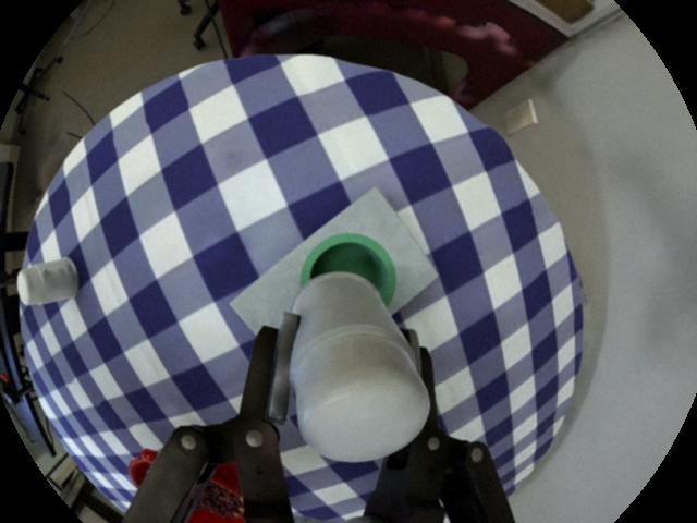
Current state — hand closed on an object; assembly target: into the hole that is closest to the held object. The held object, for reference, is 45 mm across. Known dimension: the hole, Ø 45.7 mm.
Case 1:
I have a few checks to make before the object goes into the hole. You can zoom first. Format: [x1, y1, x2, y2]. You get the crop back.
[210, 230, 480, 500]
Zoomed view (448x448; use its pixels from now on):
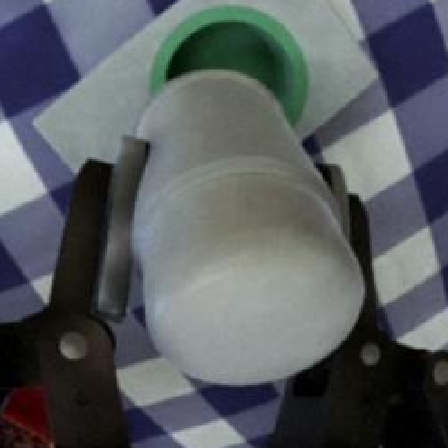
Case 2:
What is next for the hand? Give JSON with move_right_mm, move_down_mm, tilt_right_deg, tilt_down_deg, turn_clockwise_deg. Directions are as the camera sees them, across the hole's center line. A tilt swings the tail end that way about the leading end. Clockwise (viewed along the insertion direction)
{"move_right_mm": 9.1, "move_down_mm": -11.5, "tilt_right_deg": -1, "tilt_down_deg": -6, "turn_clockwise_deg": 0}
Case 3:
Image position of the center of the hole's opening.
(230, 87)
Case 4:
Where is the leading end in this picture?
(211, 146)
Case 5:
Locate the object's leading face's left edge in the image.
(131, 148)
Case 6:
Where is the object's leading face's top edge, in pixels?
(212, 68)
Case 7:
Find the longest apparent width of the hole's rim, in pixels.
131 px
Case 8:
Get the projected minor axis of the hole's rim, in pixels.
127 px
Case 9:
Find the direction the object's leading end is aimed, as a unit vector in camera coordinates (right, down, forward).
[-0.14, -0.19, 0.97]
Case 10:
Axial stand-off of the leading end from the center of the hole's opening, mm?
Unclear from nearly end-on: roughly 16 to 32 mm. A side view would settle it.
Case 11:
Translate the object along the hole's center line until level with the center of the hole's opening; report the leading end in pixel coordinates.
(204, 120)
